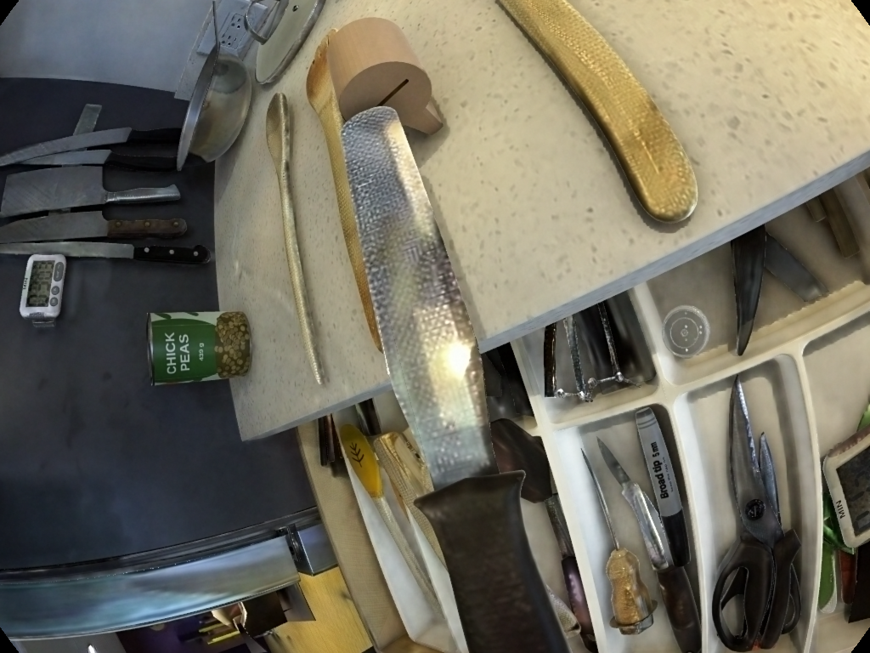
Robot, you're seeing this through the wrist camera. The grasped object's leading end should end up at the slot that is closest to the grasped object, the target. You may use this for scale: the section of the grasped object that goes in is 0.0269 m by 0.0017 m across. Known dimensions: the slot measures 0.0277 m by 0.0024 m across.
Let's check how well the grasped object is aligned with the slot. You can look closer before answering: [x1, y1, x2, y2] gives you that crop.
[210, 30, 450, 270]
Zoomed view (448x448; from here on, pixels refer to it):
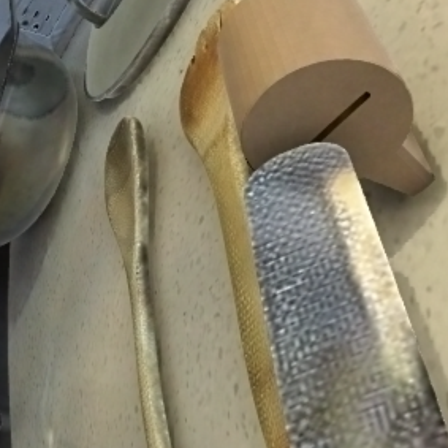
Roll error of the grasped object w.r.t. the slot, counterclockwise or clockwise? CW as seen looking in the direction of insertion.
Clockwise
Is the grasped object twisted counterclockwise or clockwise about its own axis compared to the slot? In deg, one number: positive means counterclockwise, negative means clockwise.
-28
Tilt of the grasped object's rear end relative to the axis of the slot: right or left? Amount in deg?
0°
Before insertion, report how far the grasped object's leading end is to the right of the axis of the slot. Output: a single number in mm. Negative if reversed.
-11.4
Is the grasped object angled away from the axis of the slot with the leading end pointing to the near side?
No
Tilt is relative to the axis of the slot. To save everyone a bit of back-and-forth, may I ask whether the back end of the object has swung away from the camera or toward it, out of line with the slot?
Toward
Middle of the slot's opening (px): (329, 129)
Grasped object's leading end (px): (287, 152)
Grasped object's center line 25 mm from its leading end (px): (306, 212)
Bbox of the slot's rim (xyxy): [291, 91, 369, 165]
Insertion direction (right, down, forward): [-0.30, -0.93, 0.23]
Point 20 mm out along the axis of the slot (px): (349, 180)
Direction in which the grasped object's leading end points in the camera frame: [-0.29, -0.90, 0.34]
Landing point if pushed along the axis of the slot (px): (285, 144)
